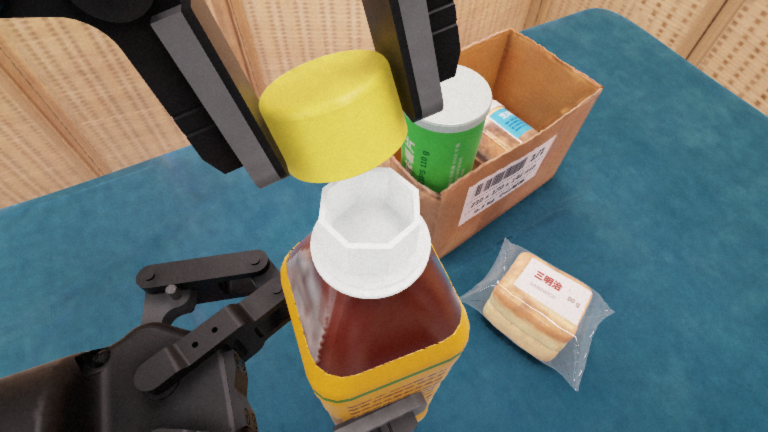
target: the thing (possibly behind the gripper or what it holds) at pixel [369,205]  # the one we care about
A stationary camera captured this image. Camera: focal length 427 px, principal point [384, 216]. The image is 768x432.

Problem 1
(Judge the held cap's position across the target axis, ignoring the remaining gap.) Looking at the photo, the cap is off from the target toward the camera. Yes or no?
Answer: No
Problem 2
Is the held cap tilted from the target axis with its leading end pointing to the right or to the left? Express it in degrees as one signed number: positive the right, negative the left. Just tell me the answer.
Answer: 15
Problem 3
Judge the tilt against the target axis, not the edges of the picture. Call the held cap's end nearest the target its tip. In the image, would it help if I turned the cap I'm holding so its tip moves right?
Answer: No
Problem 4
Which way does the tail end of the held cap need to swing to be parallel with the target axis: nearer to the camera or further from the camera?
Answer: Nearer
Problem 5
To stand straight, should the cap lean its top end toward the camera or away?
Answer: toward
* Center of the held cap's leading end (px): [346, 144]
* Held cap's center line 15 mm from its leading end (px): [324, 87]
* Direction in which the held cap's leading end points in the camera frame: [0.27, 0.74, 0.62]
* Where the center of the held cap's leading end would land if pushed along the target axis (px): [347, 161]
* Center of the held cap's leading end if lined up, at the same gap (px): [369, 188]
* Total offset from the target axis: 15 mm
